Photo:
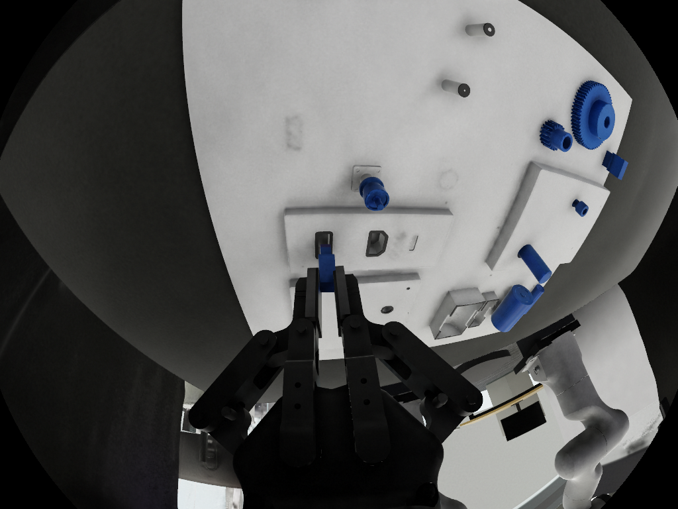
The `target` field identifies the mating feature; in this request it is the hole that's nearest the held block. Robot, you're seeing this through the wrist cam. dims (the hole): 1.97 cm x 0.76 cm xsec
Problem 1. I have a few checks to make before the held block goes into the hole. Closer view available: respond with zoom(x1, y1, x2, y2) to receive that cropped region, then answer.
zoom(270, 200, 370, 300)
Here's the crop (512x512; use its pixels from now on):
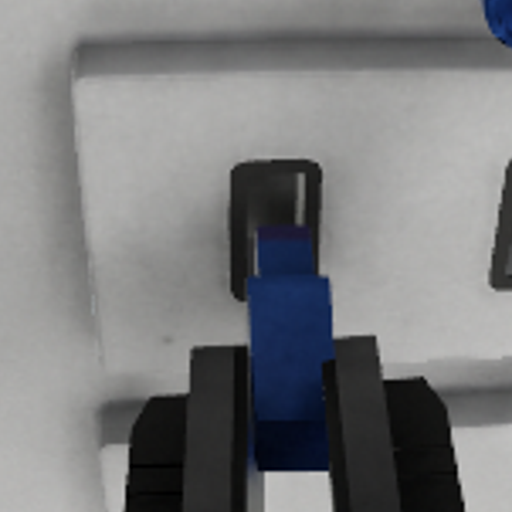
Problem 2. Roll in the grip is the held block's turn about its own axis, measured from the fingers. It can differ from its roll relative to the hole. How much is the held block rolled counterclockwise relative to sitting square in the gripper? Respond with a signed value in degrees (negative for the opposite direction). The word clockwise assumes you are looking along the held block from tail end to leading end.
-6
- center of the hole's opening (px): (275, 233)
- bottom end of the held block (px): (280, 275)
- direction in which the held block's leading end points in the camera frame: [-0.09, -0.72, 0.69]
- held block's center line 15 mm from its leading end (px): (287, 366)
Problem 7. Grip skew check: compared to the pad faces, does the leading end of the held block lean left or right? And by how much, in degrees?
1° left
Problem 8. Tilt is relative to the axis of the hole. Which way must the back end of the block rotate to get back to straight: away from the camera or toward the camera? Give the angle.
Toward the camera, 4°
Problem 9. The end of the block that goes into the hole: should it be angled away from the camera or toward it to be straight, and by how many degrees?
Away from the camera, 4°
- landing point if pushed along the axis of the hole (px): (276, 233)
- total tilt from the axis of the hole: 4°
